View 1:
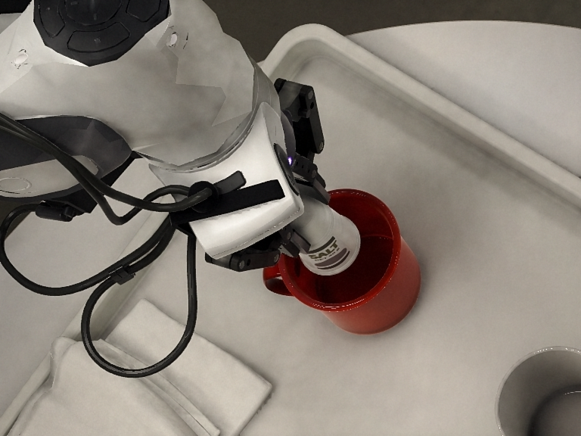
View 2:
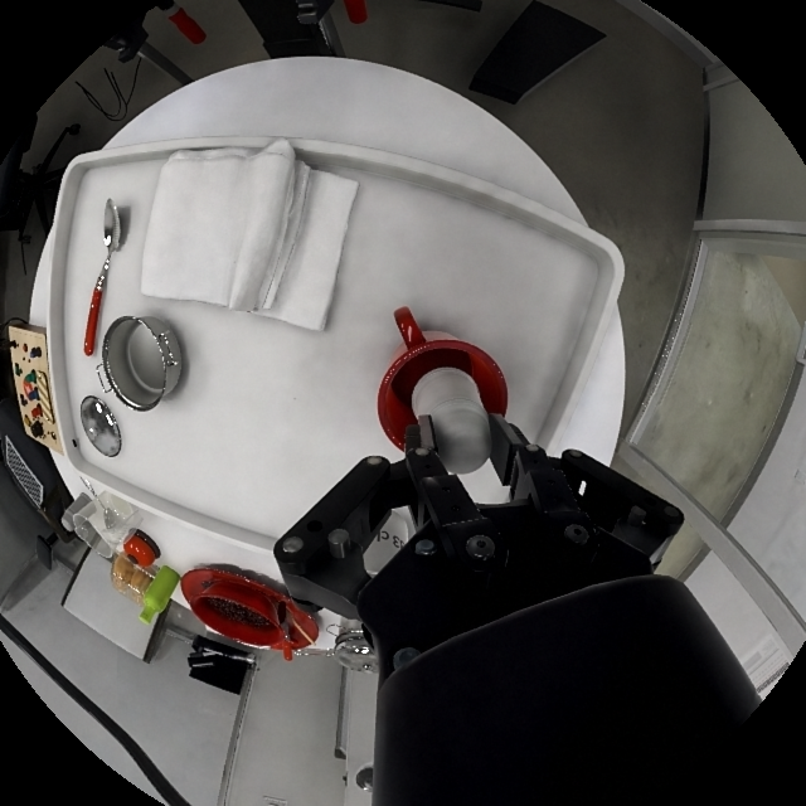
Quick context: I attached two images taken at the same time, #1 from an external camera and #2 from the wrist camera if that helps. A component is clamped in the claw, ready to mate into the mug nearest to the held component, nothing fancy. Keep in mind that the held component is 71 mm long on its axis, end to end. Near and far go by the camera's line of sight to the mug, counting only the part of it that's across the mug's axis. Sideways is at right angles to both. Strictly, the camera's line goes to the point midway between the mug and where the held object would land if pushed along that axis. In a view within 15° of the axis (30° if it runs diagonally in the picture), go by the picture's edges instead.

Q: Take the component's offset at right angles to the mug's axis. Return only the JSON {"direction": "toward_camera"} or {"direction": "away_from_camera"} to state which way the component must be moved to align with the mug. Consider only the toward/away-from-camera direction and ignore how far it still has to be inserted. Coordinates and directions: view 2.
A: {"direction": "away_from_camera"}

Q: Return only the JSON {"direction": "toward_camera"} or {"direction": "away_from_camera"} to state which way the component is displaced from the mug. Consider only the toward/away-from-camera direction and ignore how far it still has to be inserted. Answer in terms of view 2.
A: {"direction": "toward_camera"}

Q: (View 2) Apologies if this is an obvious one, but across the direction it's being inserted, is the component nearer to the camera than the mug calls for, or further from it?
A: nearer

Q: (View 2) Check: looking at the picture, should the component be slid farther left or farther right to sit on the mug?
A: Farther left

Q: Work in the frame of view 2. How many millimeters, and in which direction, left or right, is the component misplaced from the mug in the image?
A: 2.0 mm, right
